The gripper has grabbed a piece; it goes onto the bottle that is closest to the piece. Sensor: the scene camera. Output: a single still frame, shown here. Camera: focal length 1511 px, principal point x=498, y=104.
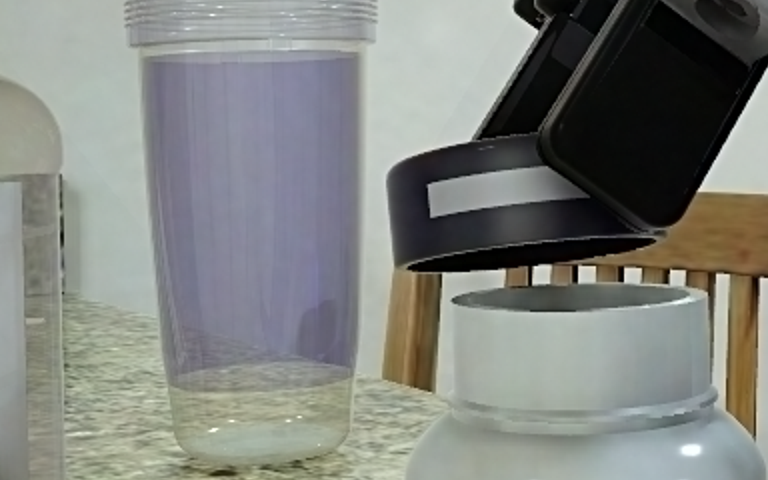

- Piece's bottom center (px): x=531, y=255
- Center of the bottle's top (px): x=578, y=296
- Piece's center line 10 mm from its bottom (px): x=524, y=187
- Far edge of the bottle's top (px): x=576, y=282
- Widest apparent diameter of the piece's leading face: 276 px
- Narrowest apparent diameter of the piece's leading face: 25 px
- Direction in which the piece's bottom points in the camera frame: [0.11, 0.98, -0.19]
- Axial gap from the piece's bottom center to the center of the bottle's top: 5.3 mm
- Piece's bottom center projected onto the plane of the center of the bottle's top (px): x=532, y=292
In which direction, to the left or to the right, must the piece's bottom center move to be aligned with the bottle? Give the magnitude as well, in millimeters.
Right, 6.5 mm
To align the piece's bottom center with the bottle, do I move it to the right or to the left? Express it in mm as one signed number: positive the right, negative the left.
+6.5
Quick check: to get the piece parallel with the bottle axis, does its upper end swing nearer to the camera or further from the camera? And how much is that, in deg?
Nearer, 10°
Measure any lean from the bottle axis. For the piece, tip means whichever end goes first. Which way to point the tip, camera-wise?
Away from the camera.
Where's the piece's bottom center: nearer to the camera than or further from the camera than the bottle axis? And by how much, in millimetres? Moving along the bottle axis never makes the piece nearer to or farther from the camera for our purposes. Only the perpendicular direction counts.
Can't tell exactly from this view: somewhere between 1.0 mm further and 12.0 mm further. I'd look again from closer, or from another side.
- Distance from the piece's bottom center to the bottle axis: 9.3 mm
